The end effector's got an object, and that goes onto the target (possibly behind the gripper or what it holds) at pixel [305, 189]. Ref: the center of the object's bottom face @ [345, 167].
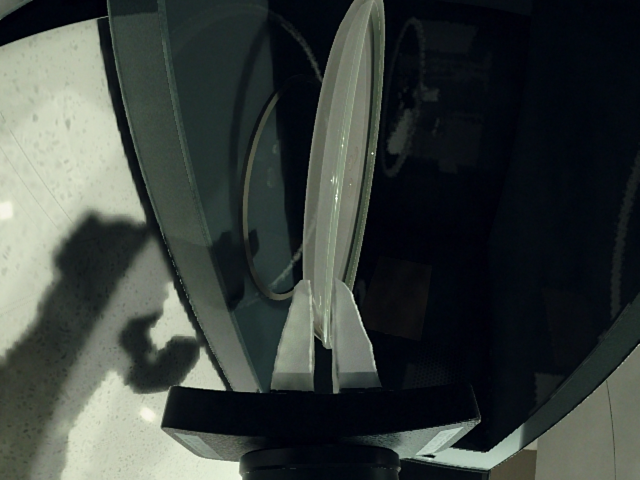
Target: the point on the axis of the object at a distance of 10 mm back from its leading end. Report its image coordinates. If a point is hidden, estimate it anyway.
[357, 169]

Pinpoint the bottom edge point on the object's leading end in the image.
[324, 312]

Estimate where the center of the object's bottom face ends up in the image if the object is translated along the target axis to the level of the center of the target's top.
[312, 164]

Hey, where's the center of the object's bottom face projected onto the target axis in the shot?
[338, 193]

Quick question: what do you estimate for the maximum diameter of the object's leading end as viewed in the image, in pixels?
319

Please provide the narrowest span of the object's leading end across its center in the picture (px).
51

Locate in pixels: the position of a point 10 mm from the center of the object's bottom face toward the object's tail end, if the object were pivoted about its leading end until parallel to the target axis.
[356, 169]

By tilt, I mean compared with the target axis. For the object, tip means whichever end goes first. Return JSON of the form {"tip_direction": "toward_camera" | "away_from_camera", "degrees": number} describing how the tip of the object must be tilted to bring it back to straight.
{"tip_direction": "away_from_camera", "degrees": 8}

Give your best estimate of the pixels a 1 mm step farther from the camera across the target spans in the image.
0.4

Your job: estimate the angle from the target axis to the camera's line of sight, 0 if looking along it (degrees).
68

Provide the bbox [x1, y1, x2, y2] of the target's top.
[243, 74, 338, 300]

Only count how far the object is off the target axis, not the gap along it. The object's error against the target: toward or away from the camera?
Away

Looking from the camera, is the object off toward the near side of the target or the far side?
Far side
